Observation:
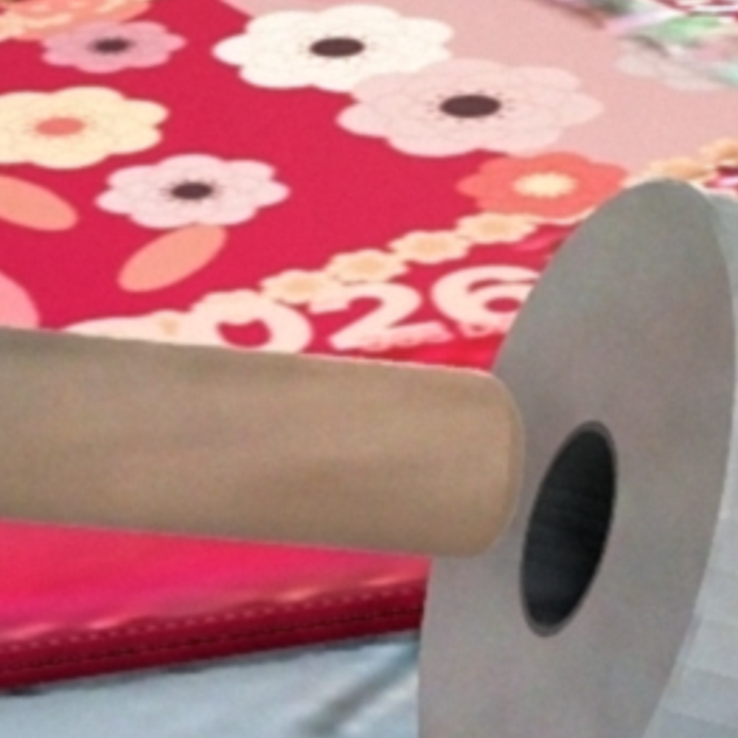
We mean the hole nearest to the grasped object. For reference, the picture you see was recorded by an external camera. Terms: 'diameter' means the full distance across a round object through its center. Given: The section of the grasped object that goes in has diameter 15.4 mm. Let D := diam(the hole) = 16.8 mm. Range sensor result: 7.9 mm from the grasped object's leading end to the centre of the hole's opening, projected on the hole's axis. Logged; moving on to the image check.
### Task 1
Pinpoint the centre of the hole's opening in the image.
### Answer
x=568, y=528
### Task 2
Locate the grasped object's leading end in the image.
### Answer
x=520, y=469
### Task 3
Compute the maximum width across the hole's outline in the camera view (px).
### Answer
202 px
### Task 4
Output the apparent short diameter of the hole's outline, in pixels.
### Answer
75 px
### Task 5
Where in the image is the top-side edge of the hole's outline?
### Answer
x=594, y=430
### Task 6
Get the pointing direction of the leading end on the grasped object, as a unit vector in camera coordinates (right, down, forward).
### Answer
[0.98, 0.09, 0.20]
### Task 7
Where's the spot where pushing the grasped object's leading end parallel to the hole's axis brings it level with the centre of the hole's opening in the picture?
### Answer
x=606, y=492
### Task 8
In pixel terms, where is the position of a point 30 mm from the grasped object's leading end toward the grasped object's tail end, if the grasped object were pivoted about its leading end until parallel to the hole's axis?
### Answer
x=178, y=377
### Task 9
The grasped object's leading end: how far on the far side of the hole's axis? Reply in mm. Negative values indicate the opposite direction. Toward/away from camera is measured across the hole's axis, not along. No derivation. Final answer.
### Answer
-6
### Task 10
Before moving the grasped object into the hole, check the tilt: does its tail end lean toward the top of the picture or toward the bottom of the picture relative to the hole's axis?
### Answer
Down
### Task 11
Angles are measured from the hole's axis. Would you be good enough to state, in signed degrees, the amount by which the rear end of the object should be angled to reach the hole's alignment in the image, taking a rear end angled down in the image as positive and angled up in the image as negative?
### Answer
-10°
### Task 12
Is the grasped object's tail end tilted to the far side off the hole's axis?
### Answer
Yes
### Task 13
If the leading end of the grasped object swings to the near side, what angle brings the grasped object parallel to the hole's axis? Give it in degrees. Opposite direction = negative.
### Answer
-8
